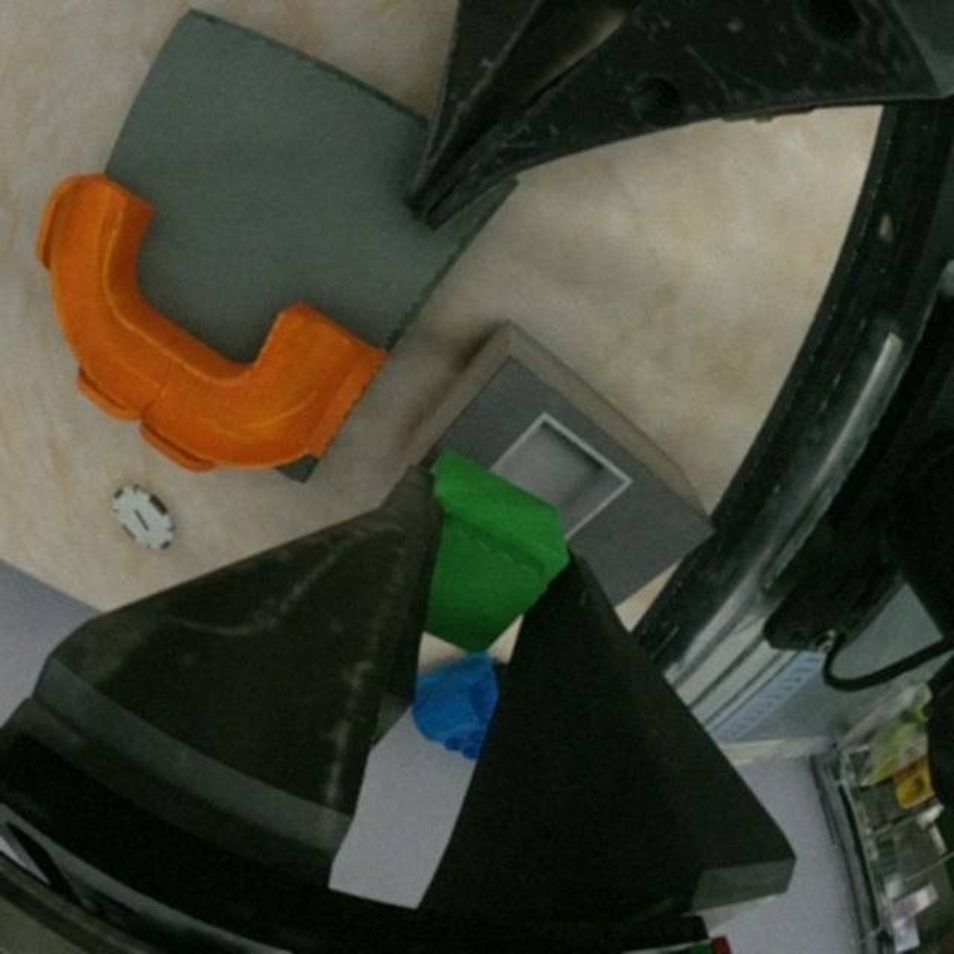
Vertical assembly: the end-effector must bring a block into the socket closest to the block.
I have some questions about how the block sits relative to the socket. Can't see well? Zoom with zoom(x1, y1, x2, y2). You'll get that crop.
zoom(220, 240, 740, 760)
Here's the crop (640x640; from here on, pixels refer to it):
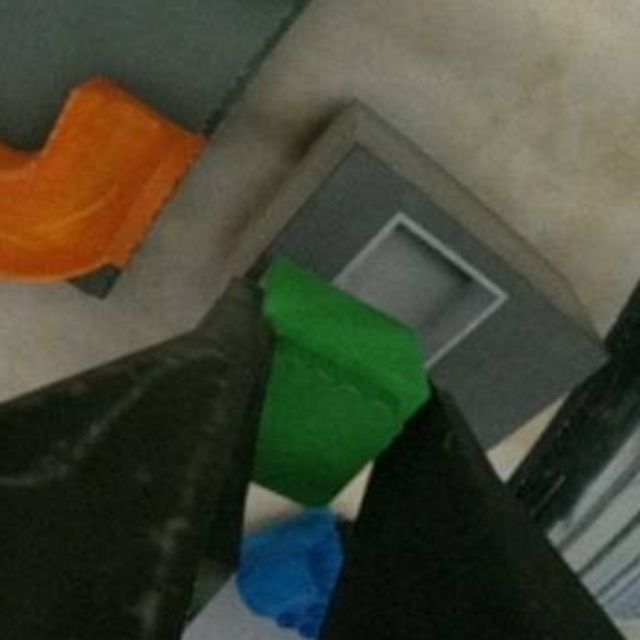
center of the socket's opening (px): (402, 308)
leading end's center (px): (303, 353)
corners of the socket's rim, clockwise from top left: (401, 219), (499, 297), (402, 382), (304, 319)
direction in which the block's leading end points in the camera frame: [0.04, -0.47, 0.88]
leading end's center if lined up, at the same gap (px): (411, 373)
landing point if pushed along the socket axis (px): (310, 289)
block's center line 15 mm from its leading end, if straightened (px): (298, 408)

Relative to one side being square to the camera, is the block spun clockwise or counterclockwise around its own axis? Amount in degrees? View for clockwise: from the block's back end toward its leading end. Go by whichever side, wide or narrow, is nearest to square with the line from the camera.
26° clockwise

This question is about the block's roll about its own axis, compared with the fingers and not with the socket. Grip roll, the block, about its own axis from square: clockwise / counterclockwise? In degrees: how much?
1° clockwise

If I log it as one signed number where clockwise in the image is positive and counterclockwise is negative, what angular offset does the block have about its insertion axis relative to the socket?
-6°

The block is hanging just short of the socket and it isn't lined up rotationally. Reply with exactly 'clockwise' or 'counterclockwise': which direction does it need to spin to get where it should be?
clockwise

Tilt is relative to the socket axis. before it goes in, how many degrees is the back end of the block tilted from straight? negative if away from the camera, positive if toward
+5°

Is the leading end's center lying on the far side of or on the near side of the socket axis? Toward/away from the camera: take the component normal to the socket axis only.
near side

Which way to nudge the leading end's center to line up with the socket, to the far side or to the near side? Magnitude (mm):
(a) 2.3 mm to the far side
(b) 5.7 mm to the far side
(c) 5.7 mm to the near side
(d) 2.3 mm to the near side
b
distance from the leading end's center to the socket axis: 21.3 mm
